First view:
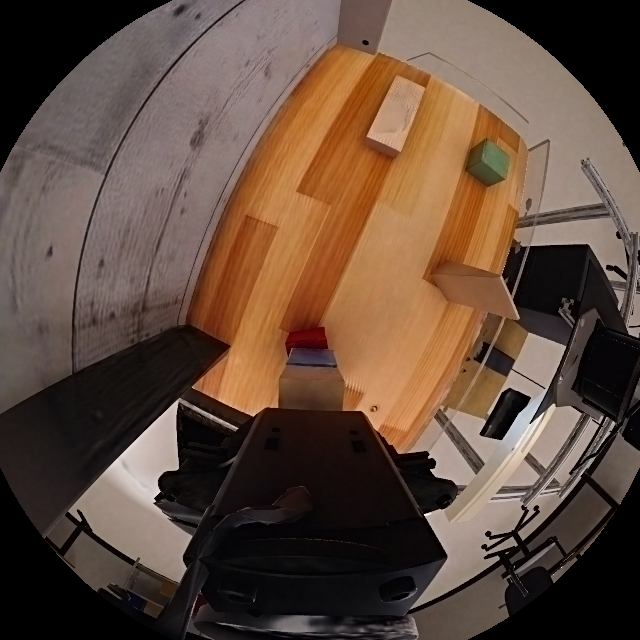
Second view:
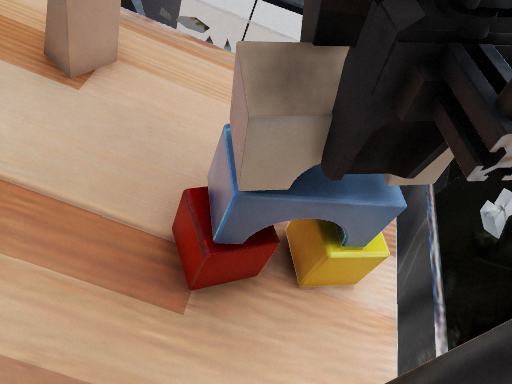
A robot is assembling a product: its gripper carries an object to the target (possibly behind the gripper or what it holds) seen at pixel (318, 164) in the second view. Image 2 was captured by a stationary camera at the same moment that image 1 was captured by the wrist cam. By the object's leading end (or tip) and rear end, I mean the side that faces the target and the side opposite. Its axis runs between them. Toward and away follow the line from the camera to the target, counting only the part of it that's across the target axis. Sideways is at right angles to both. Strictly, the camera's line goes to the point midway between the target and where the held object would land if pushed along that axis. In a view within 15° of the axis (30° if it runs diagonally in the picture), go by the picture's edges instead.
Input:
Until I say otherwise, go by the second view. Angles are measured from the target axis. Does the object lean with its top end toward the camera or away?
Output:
toward
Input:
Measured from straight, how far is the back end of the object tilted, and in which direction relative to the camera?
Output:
6°, toward the camera
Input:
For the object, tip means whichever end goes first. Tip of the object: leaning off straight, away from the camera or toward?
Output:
Away
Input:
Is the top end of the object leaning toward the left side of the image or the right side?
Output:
Left side
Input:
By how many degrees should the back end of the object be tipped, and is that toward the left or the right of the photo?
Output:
9°, toward the right.
